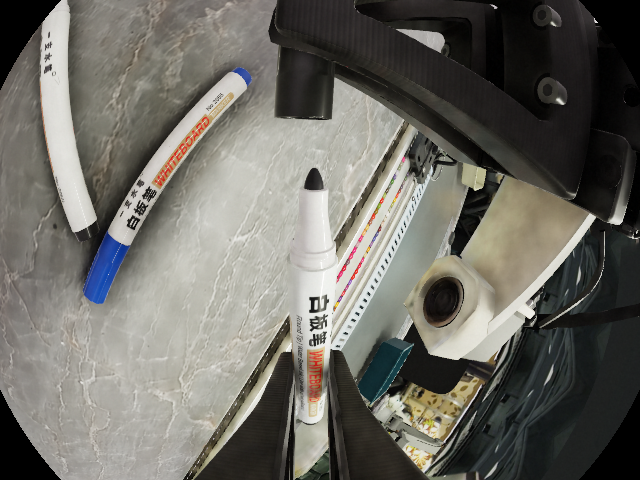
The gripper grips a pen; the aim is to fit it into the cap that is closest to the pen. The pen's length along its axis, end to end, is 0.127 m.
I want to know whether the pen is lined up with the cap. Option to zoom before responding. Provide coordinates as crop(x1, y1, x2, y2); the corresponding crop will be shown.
crop(200, 100, 440, 340)
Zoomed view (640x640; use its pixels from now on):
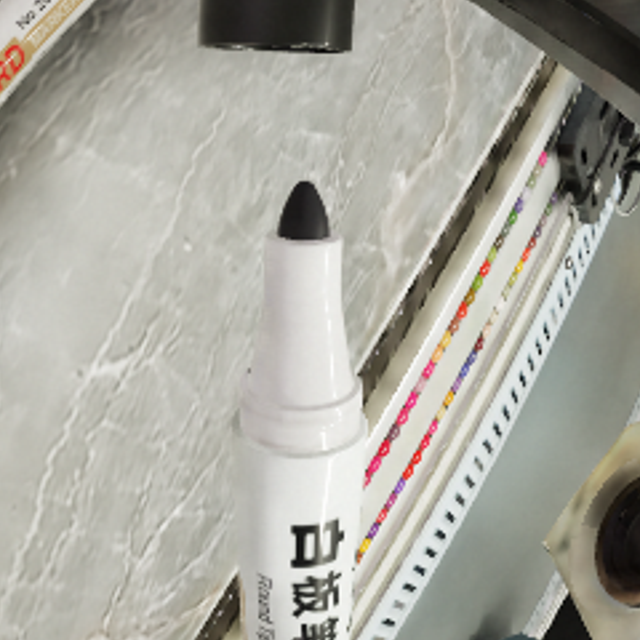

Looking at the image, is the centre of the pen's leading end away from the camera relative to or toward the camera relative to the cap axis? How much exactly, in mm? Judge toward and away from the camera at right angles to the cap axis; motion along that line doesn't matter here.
Hard to tell from this view: somewhere between 16.0 mm toward and 4.0 mm away. A closer look or another angle would help.
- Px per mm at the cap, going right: 11.0
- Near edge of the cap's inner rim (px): (272, 45)
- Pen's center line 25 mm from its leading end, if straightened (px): (292, 431)
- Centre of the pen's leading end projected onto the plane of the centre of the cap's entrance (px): (312, 47)
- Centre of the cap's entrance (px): (274, 48)

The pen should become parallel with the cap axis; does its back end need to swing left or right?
Left

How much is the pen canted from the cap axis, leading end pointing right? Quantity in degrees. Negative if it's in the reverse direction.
-2
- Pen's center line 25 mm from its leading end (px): (299, 431)

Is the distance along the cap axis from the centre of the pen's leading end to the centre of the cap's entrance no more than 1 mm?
No
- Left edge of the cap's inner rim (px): (206, 47)
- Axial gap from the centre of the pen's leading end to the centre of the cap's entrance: 11.5 mm
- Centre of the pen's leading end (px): (305, 180)
